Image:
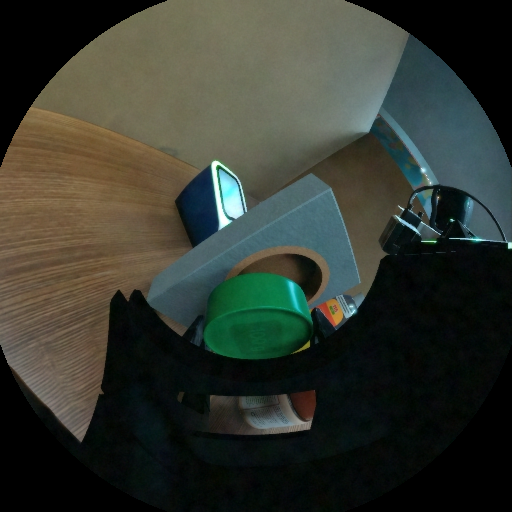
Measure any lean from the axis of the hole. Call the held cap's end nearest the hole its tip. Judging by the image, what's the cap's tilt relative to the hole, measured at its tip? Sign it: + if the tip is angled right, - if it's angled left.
3°
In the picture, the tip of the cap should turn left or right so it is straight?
left
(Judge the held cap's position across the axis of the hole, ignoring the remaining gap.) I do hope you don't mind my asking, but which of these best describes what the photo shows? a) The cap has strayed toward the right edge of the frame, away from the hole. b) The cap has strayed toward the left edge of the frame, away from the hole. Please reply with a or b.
b
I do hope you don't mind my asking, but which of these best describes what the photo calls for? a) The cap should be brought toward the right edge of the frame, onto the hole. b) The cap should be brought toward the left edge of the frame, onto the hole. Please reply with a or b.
a
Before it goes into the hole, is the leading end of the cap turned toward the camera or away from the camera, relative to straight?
away
